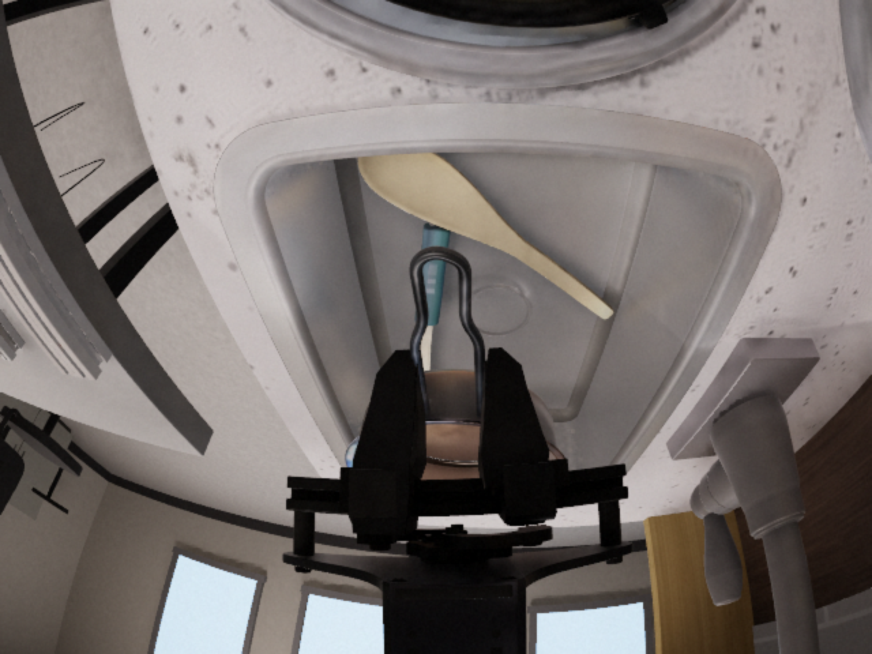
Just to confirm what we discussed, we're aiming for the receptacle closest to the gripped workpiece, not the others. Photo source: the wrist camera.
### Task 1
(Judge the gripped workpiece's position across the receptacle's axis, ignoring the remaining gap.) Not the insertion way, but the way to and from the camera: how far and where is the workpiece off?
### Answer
7.4 mm too far from the camera
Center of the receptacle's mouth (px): (497, 414)
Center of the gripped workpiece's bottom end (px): (459, 423)
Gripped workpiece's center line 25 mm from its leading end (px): (455, 469)
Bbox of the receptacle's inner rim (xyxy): [237, 167, 767, 499]
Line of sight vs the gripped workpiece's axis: 58.8°
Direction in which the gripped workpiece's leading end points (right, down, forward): [0.09, -0.70, 0.71]
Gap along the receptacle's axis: 0.6 mm
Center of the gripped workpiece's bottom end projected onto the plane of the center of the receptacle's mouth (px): (459, 421)
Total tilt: 0.4°
